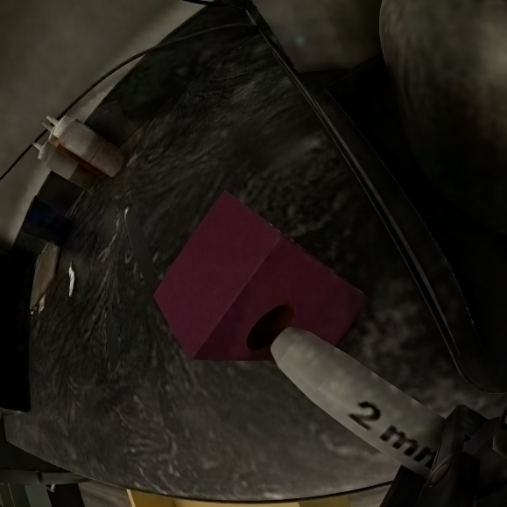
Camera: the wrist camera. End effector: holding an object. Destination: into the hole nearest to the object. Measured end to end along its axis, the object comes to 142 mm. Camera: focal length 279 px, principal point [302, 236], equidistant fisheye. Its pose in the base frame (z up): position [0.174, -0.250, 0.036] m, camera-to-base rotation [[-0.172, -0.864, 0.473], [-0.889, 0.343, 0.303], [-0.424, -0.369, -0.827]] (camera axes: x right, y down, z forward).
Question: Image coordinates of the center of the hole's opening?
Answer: [271, 328]
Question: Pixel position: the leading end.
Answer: [280, 338]
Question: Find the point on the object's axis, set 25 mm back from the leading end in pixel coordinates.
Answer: [340, 384]
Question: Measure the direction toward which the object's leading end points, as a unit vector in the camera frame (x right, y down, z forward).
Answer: [-0.77, -0.48, 0.42]
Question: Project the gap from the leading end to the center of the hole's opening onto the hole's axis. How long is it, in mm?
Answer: 6.8 mm
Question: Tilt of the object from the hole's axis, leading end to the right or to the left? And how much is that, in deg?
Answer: 6° left
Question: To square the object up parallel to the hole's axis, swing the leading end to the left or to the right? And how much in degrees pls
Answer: 6° right
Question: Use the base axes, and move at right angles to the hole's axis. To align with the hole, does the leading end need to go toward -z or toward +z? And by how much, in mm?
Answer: 3.3 mm -z
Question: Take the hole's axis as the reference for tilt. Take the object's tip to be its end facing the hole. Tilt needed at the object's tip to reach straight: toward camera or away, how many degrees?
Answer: Away, 7°
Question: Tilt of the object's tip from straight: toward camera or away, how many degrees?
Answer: Toward, 7°
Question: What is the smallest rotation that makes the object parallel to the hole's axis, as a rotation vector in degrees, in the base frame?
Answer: [-5, 7, -4]
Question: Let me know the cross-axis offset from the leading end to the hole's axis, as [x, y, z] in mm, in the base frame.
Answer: [-0.6, 0.7, -3.3]
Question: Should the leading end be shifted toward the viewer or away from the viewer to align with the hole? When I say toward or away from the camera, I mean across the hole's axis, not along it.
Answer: away
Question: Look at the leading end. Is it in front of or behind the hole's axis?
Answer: in front
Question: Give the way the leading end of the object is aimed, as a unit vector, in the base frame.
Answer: [0.75, 0.65, 0.15]
